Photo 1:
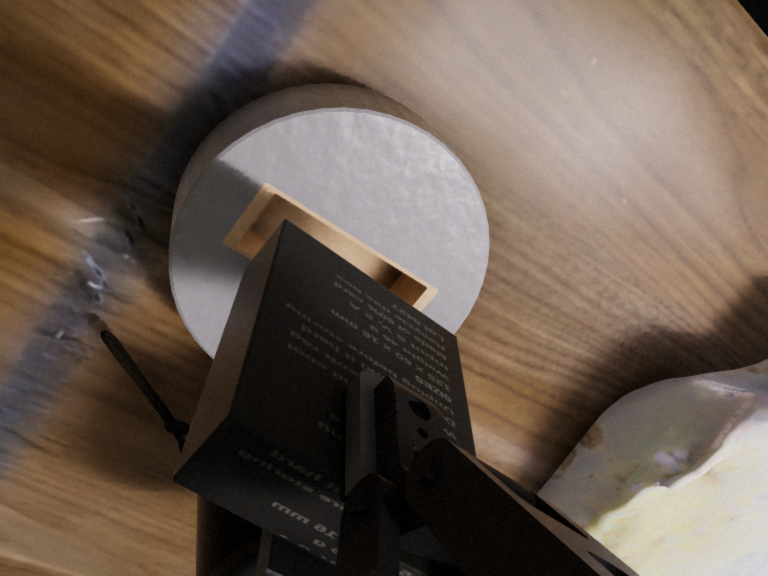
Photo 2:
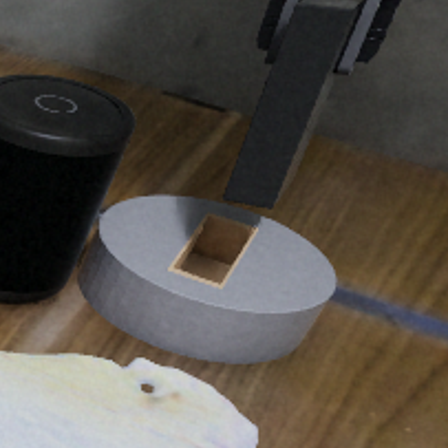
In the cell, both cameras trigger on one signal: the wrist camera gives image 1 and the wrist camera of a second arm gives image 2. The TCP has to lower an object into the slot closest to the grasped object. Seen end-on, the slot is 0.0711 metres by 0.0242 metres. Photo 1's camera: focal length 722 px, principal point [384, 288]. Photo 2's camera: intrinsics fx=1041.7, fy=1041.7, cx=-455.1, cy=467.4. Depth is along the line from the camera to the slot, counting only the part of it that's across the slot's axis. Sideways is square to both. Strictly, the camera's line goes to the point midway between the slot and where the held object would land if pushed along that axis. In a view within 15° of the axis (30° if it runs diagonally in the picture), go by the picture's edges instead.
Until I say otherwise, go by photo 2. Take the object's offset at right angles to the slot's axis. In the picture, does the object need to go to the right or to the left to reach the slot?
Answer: It needs to go to the left.
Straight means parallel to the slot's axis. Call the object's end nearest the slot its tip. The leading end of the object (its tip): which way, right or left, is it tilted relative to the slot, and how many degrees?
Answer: Right, 7°
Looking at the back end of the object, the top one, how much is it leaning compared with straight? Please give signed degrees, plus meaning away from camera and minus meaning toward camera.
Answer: +10°
